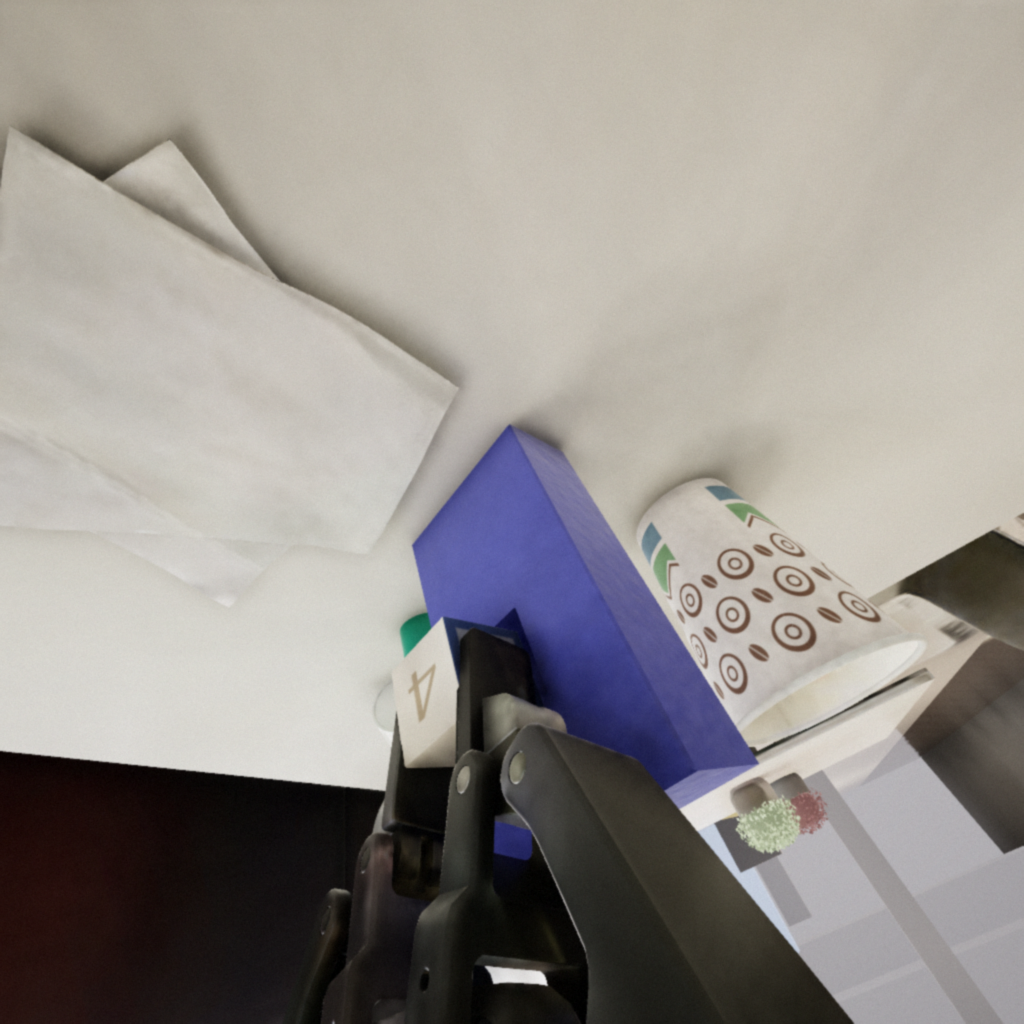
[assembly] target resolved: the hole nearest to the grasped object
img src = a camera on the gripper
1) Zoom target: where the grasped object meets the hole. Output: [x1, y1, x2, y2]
[340, 540, 700, 900]
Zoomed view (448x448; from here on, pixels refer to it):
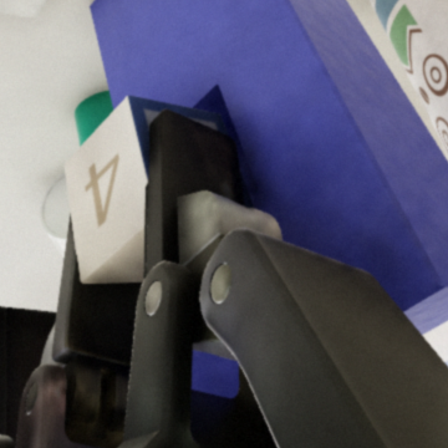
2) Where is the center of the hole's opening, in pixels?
[200, 166]
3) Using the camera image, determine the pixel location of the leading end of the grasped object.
[203, 195]
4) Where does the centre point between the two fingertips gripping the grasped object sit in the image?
[151, 168]
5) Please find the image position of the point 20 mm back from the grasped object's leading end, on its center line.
[140, 189]
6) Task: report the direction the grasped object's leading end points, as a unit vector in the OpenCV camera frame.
[0.74, 0.30, 0.60]
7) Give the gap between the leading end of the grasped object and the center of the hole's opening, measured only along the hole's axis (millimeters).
0.9
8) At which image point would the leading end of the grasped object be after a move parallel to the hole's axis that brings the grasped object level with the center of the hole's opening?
[205, 195]
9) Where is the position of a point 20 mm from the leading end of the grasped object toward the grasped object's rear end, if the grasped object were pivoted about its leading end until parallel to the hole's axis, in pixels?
[140, 192]
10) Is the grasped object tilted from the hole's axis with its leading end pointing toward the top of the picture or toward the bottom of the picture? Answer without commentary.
Down
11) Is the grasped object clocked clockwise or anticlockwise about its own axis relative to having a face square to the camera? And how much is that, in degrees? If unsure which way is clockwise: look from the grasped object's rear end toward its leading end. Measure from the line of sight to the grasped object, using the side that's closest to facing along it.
32.9° anticlockwise
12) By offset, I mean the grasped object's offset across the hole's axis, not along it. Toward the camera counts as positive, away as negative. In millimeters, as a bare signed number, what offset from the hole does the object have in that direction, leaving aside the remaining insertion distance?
3.1
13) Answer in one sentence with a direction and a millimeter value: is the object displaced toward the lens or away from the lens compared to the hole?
It is displaced 3.1 mm toward the lens.
